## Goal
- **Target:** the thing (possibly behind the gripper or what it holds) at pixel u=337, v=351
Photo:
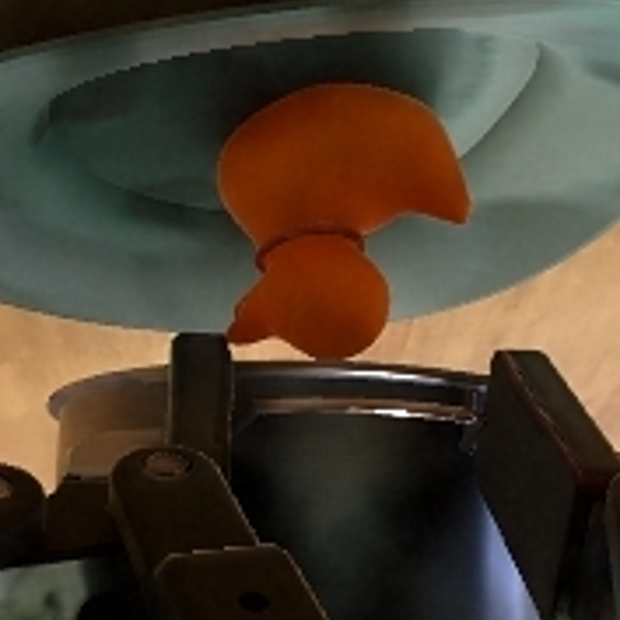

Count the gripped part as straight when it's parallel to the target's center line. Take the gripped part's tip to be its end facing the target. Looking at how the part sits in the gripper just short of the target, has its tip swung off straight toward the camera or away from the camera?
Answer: Its tip has swung 9° toward the camera.
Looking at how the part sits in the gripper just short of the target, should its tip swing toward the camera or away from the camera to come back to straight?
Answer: Its tip should swing 9° away from the camera.
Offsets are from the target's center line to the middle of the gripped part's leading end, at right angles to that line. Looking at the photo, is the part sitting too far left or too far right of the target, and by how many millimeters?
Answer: Too far left, 7.4 mm
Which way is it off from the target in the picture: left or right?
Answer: Left
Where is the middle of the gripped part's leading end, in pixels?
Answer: (306, 413)
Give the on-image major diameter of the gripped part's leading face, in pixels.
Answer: 531 px
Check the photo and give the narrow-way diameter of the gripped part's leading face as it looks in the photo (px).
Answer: 95 px
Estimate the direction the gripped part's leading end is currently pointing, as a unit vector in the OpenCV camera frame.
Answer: [0.04, -0.96, 0.27]
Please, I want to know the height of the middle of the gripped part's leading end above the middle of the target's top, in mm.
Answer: 12.4 mm
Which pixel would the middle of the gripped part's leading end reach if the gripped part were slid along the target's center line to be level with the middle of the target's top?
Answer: (297, 352)
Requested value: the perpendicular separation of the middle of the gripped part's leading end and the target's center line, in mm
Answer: 7.8 mm
